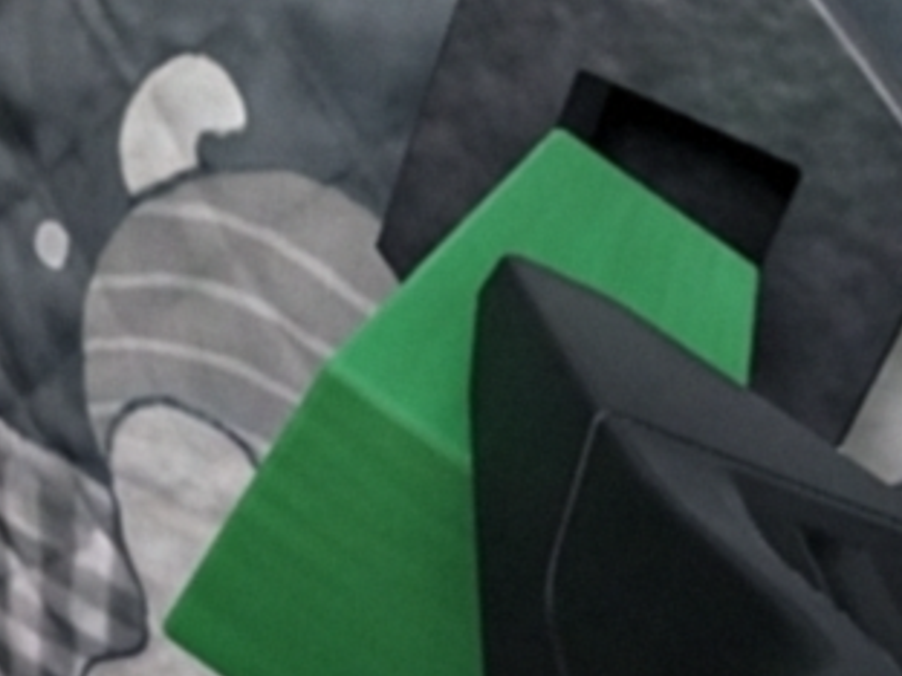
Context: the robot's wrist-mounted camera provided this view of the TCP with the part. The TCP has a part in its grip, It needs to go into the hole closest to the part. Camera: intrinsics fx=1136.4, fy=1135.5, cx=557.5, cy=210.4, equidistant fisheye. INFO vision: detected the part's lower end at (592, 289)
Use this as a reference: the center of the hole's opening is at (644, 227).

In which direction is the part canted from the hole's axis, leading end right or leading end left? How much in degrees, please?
10 degrees left
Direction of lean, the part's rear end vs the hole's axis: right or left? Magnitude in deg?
10 degrees right
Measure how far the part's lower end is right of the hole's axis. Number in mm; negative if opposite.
-3.7
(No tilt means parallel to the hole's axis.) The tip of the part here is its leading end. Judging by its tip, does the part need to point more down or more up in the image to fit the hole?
down
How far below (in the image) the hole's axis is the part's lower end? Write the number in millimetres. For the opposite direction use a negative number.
6.1
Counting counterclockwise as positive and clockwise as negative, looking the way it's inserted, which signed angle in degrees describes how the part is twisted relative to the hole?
-14°
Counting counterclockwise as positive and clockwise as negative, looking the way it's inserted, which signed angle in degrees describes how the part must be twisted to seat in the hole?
14°
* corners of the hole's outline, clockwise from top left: (578, 66), (804, 169), (707, 384), (498, 278)
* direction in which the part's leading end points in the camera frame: [0.20, -0.27, 0.94]
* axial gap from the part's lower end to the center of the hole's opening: 8.2 mm
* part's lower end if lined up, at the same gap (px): (623, 240)
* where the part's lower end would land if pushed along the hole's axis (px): (614, 273)
